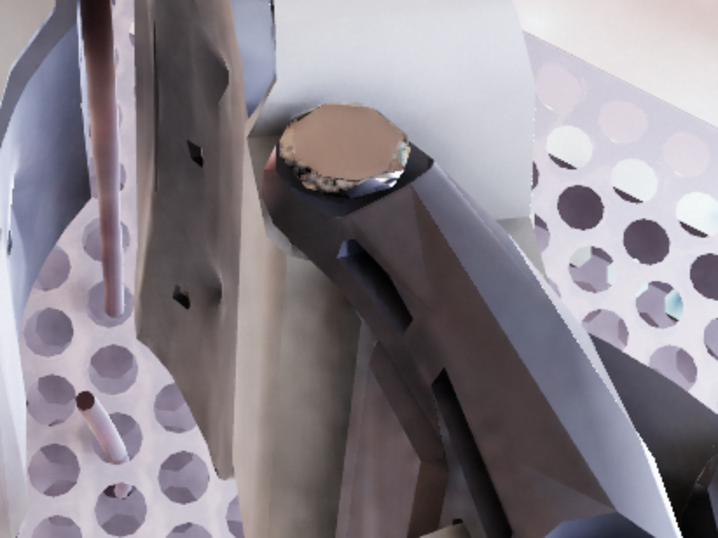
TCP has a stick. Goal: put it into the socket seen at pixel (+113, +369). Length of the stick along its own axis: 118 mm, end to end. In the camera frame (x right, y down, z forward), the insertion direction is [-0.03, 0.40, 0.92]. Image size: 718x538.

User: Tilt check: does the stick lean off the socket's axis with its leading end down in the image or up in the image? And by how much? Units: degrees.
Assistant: 0 degrees

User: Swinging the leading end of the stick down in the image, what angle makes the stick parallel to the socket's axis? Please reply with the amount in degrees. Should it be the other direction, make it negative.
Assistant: 0

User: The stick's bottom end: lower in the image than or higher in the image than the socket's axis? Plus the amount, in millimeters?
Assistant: Higher, 9 mm

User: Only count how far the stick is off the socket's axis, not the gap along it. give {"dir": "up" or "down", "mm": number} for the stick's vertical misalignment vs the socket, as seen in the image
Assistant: {"dir": "up", "mm": 9}
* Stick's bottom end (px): [114, 307]
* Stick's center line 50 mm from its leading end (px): [108, 208]
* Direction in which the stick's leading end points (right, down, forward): [-0.03, 0.40, 0.91]

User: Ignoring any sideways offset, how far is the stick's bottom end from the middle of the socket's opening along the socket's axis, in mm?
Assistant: Unclear from nearly end-on: probably 0 to 18 mm. A side view would settle it.
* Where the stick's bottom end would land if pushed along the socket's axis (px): [114, 314]
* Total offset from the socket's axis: 9 mm
